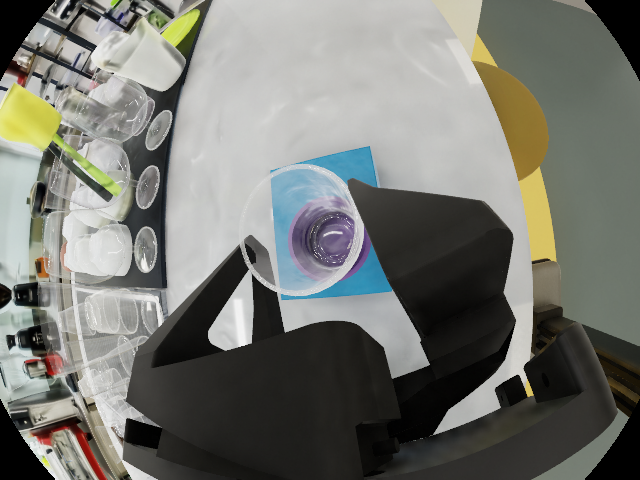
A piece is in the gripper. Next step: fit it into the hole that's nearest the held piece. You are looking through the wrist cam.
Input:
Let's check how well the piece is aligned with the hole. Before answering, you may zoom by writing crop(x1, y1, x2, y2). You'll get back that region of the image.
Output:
crop(240, 170, 410, 340)
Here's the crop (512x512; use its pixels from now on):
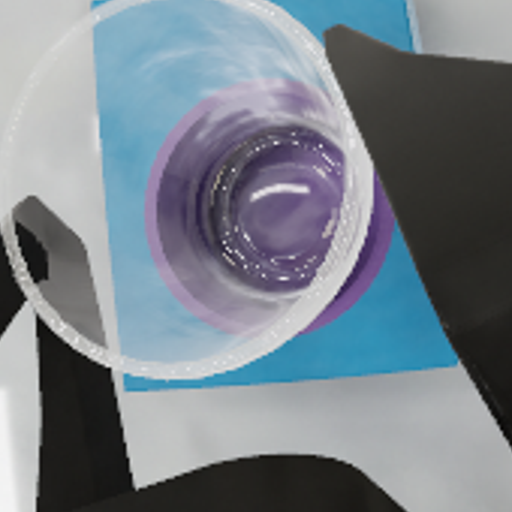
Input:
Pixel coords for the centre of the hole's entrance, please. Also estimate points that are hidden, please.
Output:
(263, 207)
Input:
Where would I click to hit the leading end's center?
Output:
(283, 209)
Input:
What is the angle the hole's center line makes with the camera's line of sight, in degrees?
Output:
18°
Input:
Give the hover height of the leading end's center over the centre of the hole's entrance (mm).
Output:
3.0 mm
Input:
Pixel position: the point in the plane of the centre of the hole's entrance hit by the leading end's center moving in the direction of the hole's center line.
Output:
(287, 210)
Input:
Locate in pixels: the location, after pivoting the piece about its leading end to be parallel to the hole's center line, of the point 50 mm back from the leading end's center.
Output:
(185, 183)
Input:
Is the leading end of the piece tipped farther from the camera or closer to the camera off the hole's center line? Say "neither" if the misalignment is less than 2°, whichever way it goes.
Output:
neither
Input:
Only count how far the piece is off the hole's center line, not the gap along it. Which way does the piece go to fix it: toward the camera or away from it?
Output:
Away from the camera, 5.1 mm.
